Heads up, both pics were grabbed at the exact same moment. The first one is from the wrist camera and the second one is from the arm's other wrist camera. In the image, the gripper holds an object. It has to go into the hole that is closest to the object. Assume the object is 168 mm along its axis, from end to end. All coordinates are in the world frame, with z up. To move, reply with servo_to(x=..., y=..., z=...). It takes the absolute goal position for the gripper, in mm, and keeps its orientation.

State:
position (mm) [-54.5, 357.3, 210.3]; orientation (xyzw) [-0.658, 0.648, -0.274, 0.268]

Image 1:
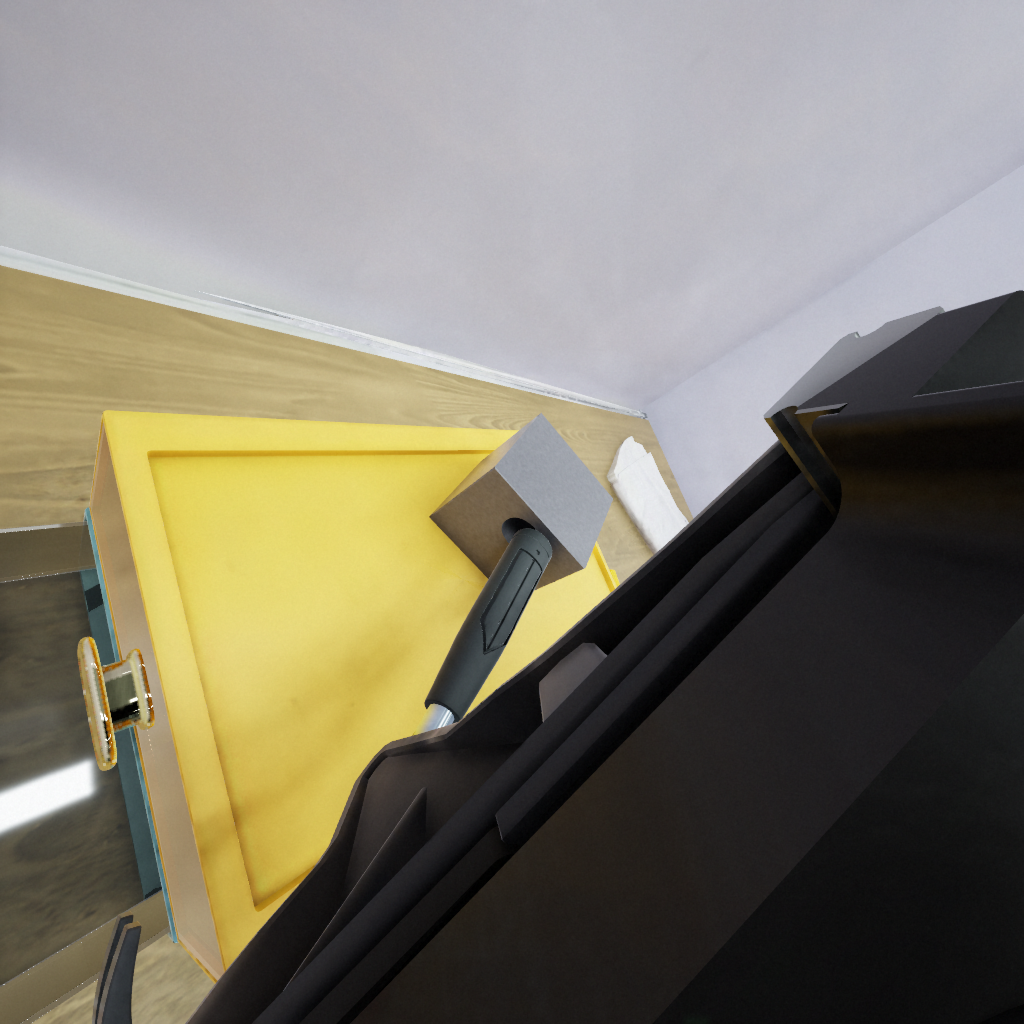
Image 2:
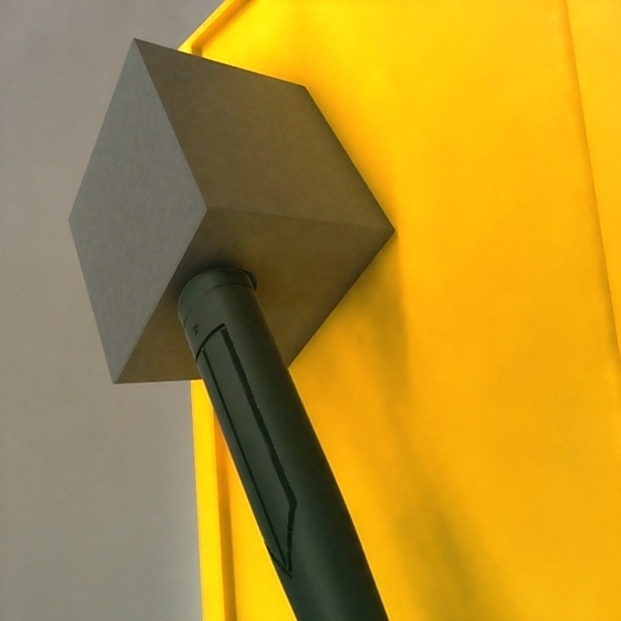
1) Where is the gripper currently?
[-54.5, 357.3, 210.3]
